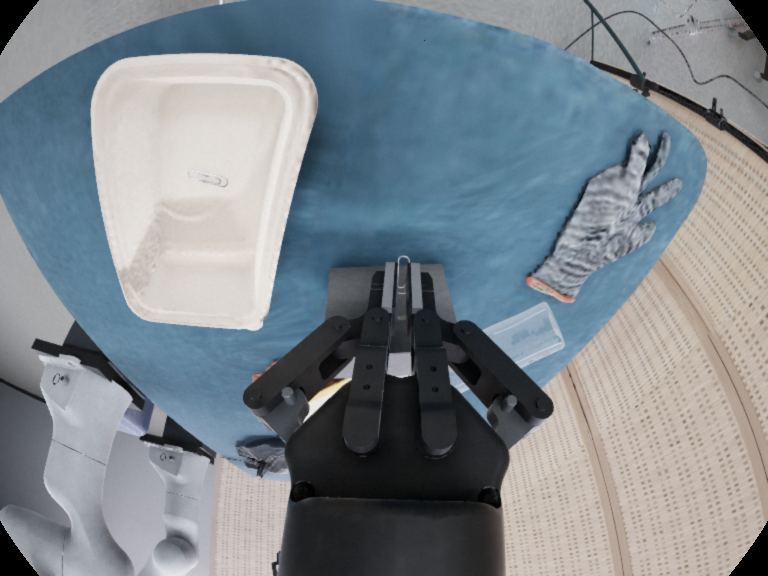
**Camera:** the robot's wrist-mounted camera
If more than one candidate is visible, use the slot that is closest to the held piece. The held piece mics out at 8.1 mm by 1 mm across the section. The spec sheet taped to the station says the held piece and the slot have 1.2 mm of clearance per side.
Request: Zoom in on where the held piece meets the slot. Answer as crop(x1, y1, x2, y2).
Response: crop(350, 250, 450, 350)
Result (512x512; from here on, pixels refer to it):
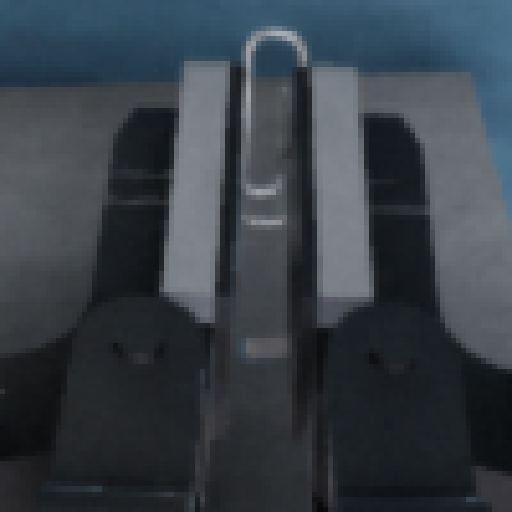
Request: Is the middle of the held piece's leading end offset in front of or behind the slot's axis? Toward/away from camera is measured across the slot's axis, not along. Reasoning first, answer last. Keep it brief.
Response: Leading end at (261, 225), slot at (284, 347)
Gap along the axis ≈ 21.3 mm
Pushed straight in, it lands at (255, 334)
Its miss has a component of 11.2 px away from the viewer
Scale that way ≈ 6.0 px/mm
Offset = 11.2 / 6.0 = 1.9 mm
So: behind
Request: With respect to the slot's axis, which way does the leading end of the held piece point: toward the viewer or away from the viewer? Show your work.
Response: If it were straight, the held piece would be seen about 42° from end-on
It's seen about 45° from end-on
Its rear end leans 45 - 42 = 3° away from the viewer, so its leading end points toward the viewer
So: toward
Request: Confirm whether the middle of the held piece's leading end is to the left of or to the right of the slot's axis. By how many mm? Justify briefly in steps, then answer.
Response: Leading end at (261, 225), slot at (284, 347)
Gap along the axis ≈ 21.3 mm
Pushed straight in, it lands at (255, 334)
Its miss has a component of 30.1 px to the left
Scale that way ≈ 7.63 px/mm
Offset = 30.1 / 7.63 = 3.9 mm
So: 3.9 mm left
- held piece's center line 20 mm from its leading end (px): (269, 99)
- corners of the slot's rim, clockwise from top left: (243, 338), (323, 335), (325, 355), (246, 359)
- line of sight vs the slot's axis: 38°
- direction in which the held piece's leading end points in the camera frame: [0.00, 0.72, 0.69]
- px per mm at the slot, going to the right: 7.7
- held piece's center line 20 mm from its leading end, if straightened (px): (268, 105)
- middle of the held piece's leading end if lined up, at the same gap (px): (293, 238)
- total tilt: 3°
